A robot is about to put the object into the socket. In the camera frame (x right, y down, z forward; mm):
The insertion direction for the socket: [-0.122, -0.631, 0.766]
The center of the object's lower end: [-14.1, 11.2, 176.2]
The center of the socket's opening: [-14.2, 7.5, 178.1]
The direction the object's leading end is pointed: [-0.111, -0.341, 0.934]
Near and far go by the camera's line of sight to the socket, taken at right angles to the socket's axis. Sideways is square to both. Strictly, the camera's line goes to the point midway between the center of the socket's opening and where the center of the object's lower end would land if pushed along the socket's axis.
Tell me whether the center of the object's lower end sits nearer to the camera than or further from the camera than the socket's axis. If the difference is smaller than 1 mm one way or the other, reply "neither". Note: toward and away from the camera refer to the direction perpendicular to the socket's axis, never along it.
further

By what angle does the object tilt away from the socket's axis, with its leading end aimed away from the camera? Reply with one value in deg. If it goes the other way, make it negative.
+19

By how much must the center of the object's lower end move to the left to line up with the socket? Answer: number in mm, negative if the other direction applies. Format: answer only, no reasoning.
0
